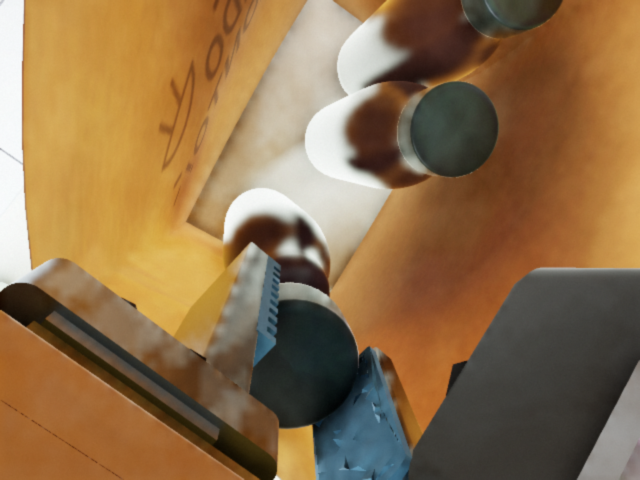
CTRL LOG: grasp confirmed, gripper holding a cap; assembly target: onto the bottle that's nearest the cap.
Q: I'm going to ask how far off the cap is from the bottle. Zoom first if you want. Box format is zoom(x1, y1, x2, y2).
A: zoom(180, 220, 410, 450)
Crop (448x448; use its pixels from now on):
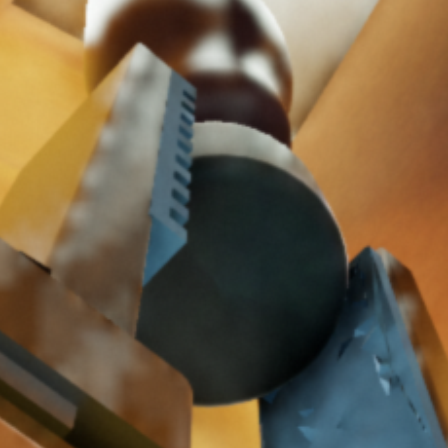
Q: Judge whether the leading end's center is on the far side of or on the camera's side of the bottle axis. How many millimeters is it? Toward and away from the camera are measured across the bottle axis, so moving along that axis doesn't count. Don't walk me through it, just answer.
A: Camera's side, 3.2 mm
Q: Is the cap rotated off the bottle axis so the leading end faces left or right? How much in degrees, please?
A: Right, 3 degrees
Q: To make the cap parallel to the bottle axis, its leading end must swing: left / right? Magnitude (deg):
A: Left, 3 degrees
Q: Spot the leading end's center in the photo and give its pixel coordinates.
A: (209, 236)
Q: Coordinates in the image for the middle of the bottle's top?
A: (223, 153)
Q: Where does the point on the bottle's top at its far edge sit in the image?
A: (244, 207)
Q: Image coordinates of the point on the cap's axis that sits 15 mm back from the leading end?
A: (217, 288)
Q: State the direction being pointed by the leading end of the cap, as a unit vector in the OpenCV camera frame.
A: [-0.13, -0.20, 0.97]
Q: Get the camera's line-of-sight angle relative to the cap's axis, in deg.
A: 24 degrees
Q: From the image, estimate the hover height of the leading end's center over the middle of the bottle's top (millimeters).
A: 38.4 mm
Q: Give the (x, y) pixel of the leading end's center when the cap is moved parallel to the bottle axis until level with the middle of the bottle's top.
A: (182, 150)
